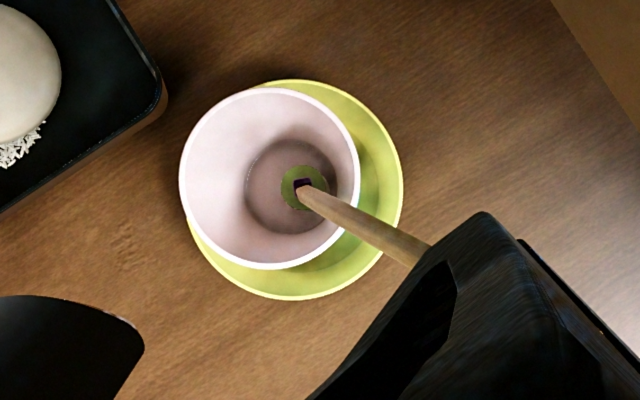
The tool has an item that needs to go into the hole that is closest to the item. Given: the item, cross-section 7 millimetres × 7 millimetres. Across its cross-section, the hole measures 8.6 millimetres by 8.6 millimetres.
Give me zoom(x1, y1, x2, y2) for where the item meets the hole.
zoom(260, 150, 360, 250)
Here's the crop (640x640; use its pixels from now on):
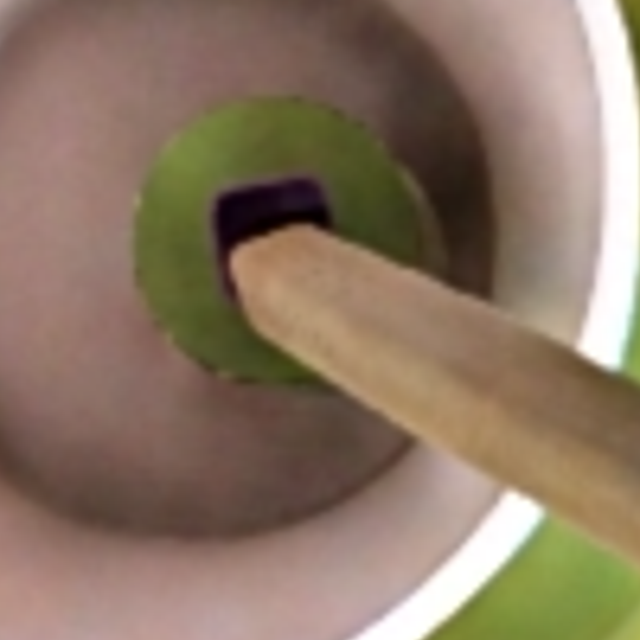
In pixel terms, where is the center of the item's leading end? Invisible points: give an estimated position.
(281, 277)
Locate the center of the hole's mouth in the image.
(274, 240)
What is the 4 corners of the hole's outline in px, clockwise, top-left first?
(209, 194), (320, 175), (339, 285), (228, 305)
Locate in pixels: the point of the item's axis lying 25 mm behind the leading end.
(332, 305)
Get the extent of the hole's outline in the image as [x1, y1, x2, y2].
[209, 175, 339, 305]
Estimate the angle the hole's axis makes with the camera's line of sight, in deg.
6.8
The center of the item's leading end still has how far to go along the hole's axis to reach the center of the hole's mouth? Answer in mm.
Unclear from nearly end-on: about 0 to 12 mm. A side view would settle it.
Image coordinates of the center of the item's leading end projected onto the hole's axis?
(267, 235)
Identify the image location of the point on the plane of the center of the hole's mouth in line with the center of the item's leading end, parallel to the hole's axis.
(288, 281)
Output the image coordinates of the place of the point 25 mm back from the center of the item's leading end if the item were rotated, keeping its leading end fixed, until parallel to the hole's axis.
(245, 258)
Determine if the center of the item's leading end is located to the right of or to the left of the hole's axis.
Right
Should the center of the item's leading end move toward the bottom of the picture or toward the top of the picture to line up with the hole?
Up
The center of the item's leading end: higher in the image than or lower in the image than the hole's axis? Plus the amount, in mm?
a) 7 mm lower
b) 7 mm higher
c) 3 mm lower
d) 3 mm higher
c
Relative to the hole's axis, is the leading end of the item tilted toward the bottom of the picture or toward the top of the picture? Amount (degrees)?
7.4 degrees up
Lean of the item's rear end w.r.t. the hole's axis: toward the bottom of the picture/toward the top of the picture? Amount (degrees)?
7.4 degrees down
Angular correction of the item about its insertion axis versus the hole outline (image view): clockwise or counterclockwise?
clockwise
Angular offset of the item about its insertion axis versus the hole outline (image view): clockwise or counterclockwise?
counterclockwise
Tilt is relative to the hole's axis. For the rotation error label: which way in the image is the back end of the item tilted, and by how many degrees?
Right, 13.8°
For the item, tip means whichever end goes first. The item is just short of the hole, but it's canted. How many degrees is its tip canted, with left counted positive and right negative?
+13.8°
